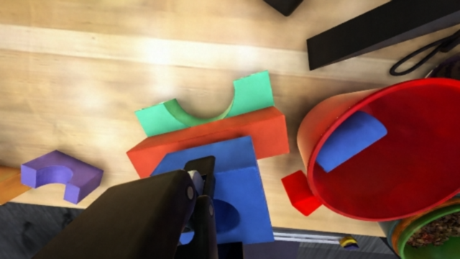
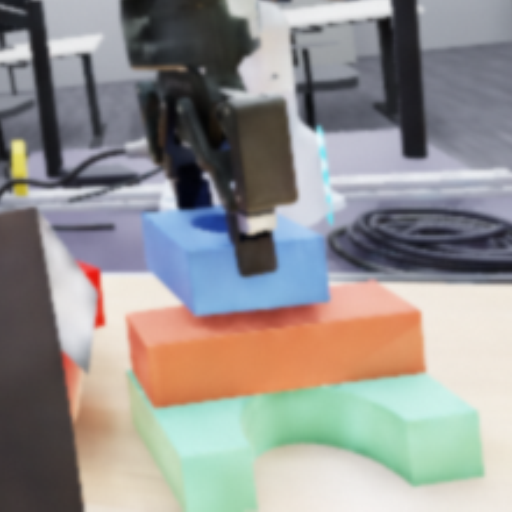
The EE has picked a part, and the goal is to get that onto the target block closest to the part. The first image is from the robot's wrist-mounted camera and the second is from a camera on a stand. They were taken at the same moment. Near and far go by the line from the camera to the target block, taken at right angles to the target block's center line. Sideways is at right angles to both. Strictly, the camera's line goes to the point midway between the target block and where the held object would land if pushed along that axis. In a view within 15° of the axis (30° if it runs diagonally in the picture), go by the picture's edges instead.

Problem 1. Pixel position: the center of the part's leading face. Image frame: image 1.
(219, 177)
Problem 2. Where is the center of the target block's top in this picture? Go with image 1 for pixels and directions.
(205, 153)
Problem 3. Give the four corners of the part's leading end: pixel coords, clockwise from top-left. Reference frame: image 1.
(166, 153), (250, 134), (266, 198), (196, 209)
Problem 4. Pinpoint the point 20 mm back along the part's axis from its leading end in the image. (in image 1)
(216, 195)
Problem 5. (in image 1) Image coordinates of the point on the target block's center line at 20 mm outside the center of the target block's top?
(200, 166)
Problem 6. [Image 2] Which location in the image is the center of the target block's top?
(264, 310)
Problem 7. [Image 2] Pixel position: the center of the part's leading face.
(230, 283)
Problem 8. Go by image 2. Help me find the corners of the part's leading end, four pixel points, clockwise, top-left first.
(146, 268), (260, 256), (332, 302), (194, 316)
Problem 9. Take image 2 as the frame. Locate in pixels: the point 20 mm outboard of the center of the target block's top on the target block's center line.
(260, 277)
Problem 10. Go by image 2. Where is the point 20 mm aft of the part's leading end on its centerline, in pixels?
(226, 251)
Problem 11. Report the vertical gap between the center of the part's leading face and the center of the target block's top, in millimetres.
5
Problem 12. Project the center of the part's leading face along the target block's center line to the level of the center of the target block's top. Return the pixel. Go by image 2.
(231, 291)
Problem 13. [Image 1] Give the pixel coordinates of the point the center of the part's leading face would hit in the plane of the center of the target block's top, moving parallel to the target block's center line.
(220, 174)
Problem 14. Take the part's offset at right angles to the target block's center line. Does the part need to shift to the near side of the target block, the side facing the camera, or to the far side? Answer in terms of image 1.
near
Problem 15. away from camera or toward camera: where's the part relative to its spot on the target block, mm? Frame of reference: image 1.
away from camera, 19 mm
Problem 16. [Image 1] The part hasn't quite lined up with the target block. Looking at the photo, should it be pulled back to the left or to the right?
It should be pulled back to the left.
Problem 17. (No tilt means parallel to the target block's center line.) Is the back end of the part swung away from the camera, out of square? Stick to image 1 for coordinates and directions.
Yes
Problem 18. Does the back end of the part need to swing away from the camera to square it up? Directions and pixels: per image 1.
No
